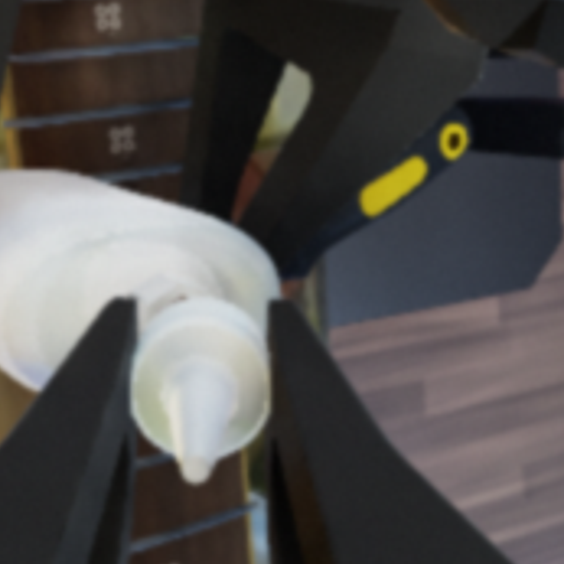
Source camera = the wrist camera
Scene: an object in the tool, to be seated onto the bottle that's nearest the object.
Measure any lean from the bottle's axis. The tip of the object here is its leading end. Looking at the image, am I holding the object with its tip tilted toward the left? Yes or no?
No

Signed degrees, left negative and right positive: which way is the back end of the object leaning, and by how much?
-24°

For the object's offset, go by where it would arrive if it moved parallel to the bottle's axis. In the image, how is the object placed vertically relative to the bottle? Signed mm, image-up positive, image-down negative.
-3 mm

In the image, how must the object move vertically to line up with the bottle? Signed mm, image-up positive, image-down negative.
+3 mm

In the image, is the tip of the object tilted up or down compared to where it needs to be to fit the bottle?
down

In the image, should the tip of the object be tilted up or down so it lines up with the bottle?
up
